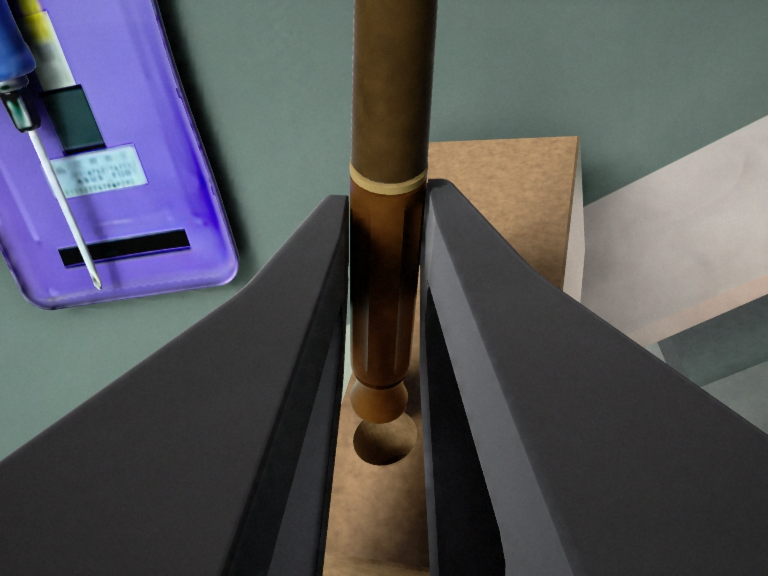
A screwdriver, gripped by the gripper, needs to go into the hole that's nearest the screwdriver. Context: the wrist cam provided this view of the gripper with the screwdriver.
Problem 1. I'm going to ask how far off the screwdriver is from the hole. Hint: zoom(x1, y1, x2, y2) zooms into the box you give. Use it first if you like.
zoom(210, 250, 470, 510)
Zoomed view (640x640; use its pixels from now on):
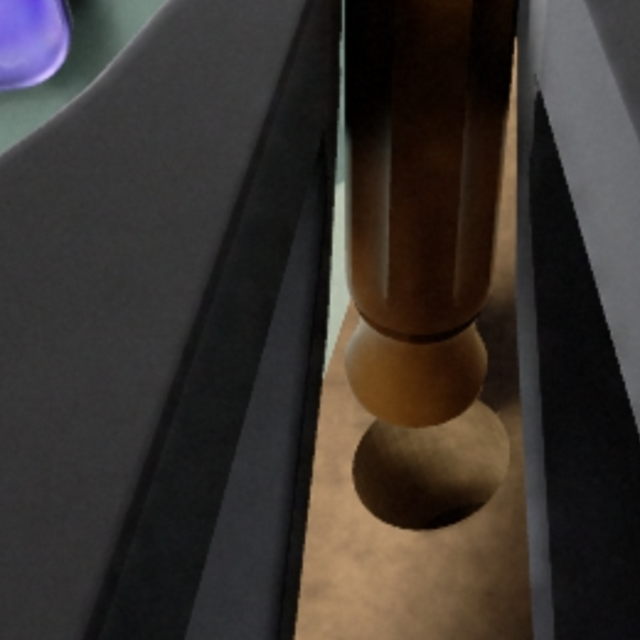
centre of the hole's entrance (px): (430, 459)
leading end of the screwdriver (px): (415, 373)
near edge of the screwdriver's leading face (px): (436, 430)
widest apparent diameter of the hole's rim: 162 px
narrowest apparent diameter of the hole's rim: 133 px
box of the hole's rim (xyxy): [352, 392, 509, 531]
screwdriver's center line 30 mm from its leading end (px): (429, 55)
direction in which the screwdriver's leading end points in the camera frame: [-0.03, 0.70, 0.71]
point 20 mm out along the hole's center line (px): (359, 279)
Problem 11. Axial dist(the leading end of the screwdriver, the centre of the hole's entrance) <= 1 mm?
no
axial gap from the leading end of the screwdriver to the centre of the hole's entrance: 5.7 mm
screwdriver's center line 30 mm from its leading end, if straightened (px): (296, 63)
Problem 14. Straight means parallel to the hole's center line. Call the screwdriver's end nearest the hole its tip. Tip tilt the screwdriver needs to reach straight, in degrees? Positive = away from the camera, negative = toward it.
-5°
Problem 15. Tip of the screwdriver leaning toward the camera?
No
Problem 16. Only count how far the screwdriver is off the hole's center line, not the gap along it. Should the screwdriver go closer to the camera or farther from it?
Closer
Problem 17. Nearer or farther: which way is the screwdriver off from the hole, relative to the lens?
Farther
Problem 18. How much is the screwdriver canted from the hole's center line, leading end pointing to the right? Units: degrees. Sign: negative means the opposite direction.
-14
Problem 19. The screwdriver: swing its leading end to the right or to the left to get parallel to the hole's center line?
right
